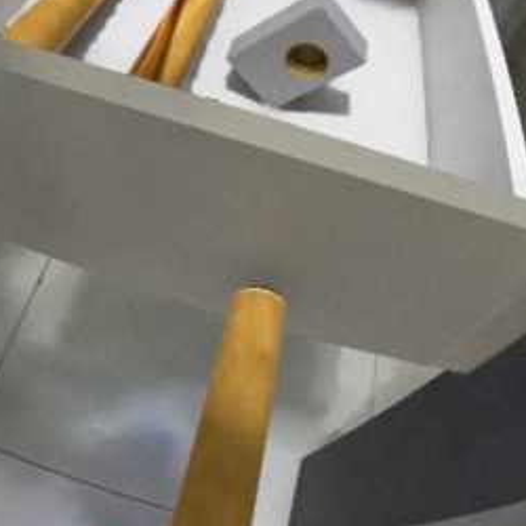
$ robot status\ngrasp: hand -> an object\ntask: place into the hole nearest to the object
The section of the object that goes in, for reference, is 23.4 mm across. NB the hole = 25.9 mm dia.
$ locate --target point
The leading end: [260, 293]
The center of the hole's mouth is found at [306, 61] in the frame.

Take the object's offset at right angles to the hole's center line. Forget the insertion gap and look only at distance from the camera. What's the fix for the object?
Move it toward the camera.
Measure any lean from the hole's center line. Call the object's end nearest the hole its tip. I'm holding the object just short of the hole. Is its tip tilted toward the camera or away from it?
Away from the camera.
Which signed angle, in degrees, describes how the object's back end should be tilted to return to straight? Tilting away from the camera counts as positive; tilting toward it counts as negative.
+6°
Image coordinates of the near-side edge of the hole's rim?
[309, 44]
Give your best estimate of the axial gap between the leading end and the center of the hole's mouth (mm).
148.7 mm
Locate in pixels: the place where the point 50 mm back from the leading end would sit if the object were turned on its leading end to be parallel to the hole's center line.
[236, 401]
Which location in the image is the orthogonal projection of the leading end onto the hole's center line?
[264, 279]
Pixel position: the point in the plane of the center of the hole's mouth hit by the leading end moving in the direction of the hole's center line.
[303, 78]
